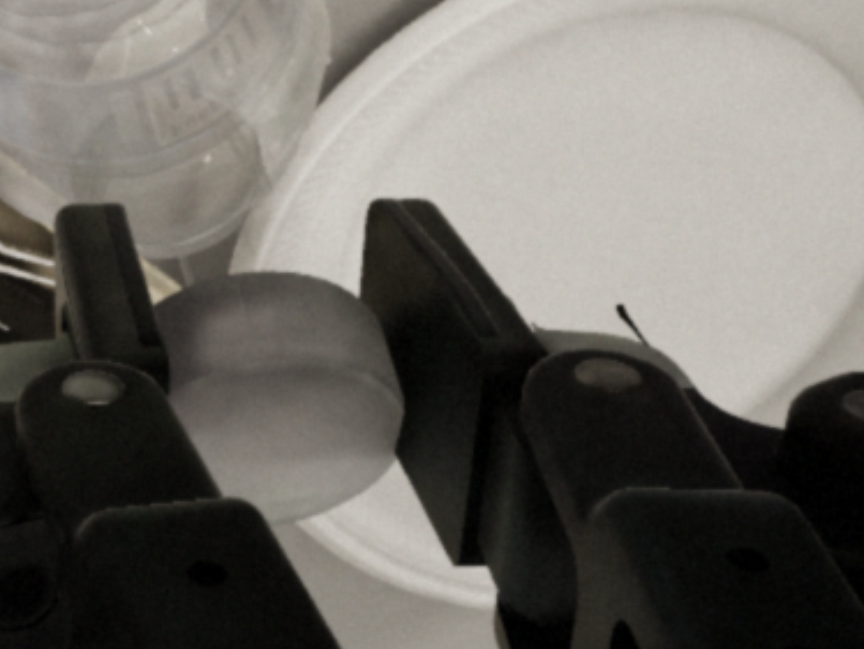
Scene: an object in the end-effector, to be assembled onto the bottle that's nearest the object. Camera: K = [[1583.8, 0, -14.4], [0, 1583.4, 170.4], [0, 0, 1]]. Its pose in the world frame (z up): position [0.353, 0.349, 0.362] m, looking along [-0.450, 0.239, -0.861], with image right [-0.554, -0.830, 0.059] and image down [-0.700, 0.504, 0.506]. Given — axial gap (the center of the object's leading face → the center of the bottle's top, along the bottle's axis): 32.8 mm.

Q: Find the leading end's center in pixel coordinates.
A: x=243, y=359

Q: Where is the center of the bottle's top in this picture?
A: x=177, y=214

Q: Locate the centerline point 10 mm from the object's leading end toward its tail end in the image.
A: x=260, y=436

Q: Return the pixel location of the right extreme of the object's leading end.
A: x=381, y=327

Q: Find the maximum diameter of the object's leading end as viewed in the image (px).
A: 280 px

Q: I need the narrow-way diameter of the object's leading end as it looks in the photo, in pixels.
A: 171 px

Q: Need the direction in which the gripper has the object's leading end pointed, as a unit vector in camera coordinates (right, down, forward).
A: [-0.06, -0.70, 0.71]

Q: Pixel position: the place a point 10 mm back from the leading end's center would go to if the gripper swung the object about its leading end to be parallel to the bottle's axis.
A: x=262, y=419

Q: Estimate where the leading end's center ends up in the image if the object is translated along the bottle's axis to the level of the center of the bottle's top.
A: x=190, y=199

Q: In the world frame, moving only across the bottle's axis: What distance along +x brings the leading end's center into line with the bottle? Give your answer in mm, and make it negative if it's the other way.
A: -1.0

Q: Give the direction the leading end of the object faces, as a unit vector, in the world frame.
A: [0.20, -0.13, -0.97]

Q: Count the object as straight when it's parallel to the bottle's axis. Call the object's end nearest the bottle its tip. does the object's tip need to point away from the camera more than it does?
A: yes

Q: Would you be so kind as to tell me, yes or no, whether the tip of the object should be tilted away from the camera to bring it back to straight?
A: Yes

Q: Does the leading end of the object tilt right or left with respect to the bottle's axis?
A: Right

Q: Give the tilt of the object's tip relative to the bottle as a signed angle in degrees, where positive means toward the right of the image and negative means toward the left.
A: +4°

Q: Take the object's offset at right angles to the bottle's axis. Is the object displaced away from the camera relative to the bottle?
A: No

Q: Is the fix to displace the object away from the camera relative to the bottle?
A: Yes

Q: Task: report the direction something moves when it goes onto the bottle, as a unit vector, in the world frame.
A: [0.00, 0.00, -1.00]
